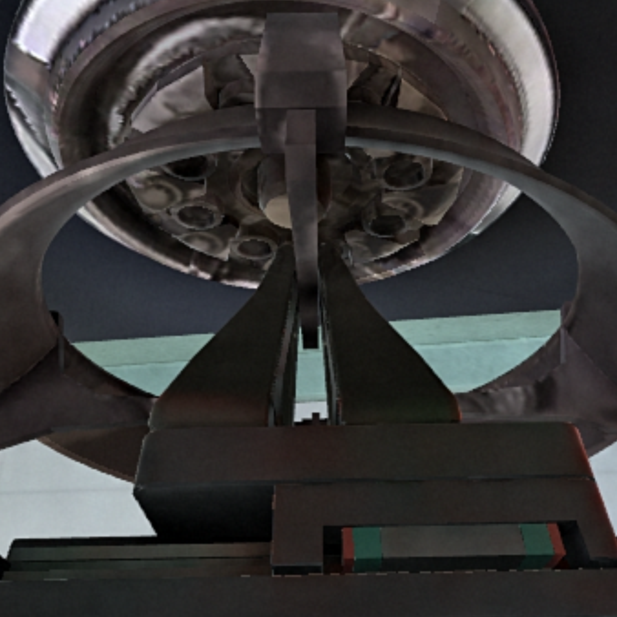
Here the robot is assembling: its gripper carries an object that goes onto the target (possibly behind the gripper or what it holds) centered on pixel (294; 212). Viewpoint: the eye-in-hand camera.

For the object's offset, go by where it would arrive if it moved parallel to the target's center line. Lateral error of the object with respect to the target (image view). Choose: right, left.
Right

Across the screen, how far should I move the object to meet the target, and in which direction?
7.7 mm to the left

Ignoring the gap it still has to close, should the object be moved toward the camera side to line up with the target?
Yes

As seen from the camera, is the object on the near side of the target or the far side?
far

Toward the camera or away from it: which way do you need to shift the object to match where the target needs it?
Toward

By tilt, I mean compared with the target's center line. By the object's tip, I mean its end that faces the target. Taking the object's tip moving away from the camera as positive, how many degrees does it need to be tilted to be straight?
-8°

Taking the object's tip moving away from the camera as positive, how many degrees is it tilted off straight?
8°

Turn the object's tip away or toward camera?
toward
